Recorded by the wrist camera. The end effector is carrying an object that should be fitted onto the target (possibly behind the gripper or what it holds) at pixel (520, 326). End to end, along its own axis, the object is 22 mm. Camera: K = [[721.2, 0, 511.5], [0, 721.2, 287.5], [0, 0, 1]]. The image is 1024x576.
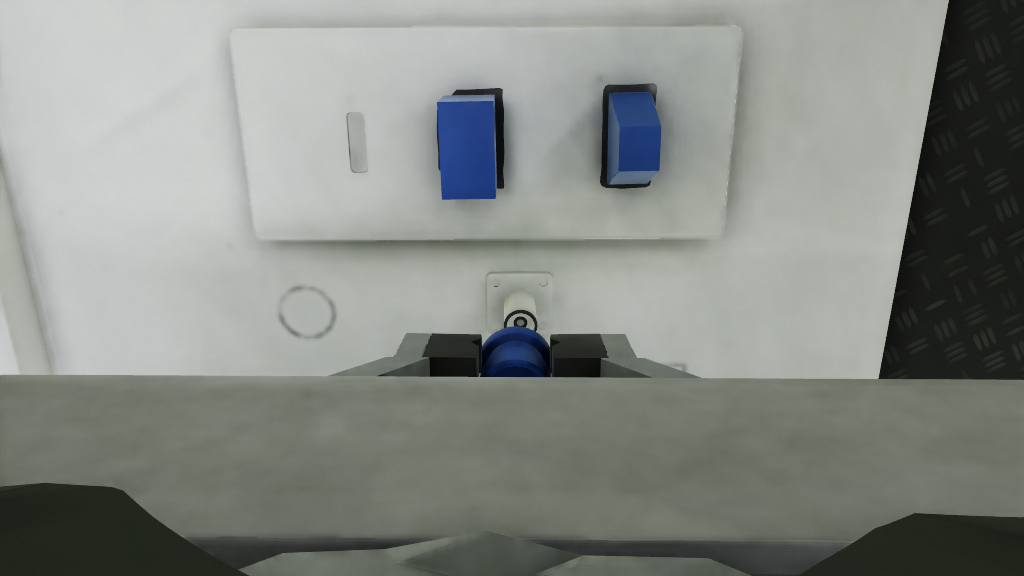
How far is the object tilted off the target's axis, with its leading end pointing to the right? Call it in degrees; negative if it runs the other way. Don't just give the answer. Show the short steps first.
Leading end at (515, 358)
10 mm back along its center line: (515, 381)
If it were straight, that would be at (516, 381)
The difference has a component of 1.0 px to the left
At about 5.31 px/mm, that's 1.0 / 5.31 = 0.2 mm
Its back end leans asin(0.2 / 10) = 1° that way, so its leading end points to the right
Answer: 1
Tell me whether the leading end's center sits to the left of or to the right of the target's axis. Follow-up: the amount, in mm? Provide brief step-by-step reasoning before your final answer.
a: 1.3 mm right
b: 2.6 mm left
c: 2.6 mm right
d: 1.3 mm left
Leading end at (515, 358), target at (520, 326)
Gap along the axis ≈ 32.6 mm
Pushed straight on, it lands at (514, 301)
Its miss has a component of 5.3 px to the left
Scale that way ≈ 4.08 px/mm
Offset = 5.3 / 4.08 = 1.3 mm
Answer: d
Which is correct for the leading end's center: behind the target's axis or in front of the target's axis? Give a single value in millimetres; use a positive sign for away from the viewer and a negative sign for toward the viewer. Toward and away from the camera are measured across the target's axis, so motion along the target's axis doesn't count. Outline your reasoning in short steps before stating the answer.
Leading end at (515, 358), target at (520, 326)
Gap along the axis ≈ 32.6 mm
Pushed straight on, it lands at (514, 301)
Its miss has a component of 24.9 px toward the viewer
Scale that way ≈ 3.79 px/mm
Offset = 24.9 / 3.79 = 6.6 mm
Answer: -6.6
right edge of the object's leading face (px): (552, 357)
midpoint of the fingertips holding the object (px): (516, 368)
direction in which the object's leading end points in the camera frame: [0.01, -0.33, 0.94]
